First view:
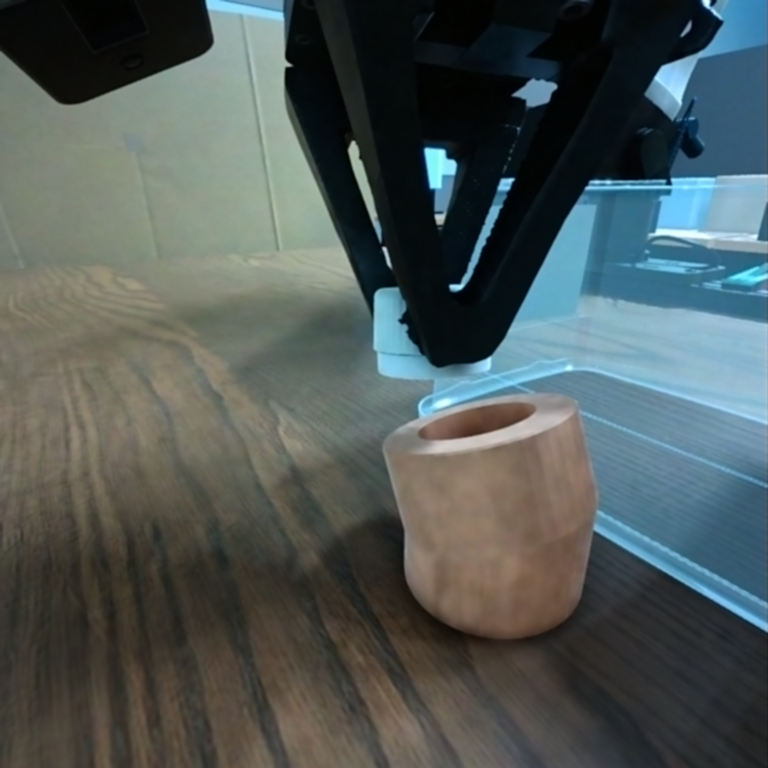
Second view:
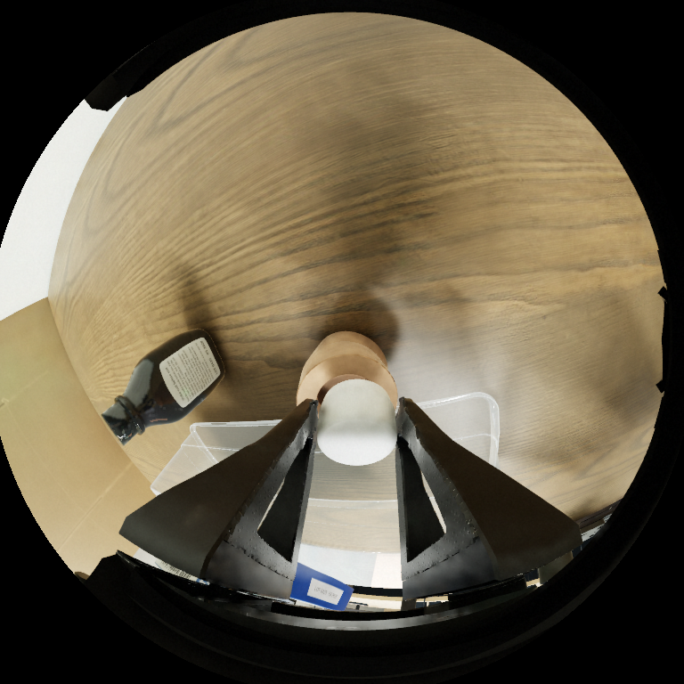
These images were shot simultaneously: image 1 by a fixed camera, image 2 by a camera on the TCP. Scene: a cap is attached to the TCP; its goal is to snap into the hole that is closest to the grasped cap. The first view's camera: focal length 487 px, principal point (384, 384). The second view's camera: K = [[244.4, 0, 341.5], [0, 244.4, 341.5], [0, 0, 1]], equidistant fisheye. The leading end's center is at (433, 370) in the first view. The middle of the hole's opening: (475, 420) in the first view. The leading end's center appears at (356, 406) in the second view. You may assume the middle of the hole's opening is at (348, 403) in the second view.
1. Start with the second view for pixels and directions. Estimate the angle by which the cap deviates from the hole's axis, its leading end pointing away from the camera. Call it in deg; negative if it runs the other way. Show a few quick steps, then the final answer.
If it were straight, the cap would be seen about 30° from end-on
It's seen about 41° from end-on
Its back end leans 41 - 30 = 11° away from the camera, so its leading end points towards the camera
Answer: -11
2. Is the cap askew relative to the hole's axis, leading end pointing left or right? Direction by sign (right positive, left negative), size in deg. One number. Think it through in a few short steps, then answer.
Leading end at (356, 406)
20 mm back along its center line: (357, 441)
If it were straight, that would be at (364, 433)
The difference has a component of 8.5 px left
At about 2.8 px/mm, that's 8.5 / 2.8 = 3.0 mm
Its back end leans asin(3.0 / 20) = 9° that way, so its leading end points right
Answer: 9
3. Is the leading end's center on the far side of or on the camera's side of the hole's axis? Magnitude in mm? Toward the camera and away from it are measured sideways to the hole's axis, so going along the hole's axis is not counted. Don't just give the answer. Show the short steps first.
The second view: leading end at (356, 406), hole at (348, 403)
The first view: leading end at (433, 370), hole at (475, 420)
Let g be the gap along the axis, d the offset away from the second view's camera, and s the offset to the right in the second view
s ≈ 3.7 mm
In the second view it looks 1.9 mm out along the axis: 0.49 g + 0.87 d - 0.03 s = 1.9
In the first view it looks 15.1 mm out along the axis: 0.97 g + 0.12 d + 0.19 s = 15.1
Solving: g = 15.6 mm, d = -6.5 mm
Answer: camera's side, 6.5 mm
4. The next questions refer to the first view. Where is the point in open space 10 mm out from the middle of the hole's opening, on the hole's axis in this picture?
(466, 383)
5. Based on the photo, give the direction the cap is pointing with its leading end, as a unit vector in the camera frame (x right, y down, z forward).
[0.04, 0.98, 0.18]
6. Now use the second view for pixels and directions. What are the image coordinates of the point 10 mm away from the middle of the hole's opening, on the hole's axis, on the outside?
(350, 414)
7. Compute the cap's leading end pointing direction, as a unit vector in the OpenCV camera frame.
[0.04, -0.43, 0.90]
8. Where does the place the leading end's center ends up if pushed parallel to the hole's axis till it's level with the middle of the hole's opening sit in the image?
(352, 390)
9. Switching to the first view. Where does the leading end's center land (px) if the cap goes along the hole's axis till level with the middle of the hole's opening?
(448, 426)
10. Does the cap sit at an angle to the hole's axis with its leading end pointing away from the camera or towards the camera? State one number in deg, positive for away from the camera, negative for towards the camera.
3
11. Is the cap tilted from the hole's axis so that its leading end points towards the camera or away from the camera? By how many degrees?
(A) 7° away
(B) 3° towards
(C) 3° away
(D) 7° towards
C
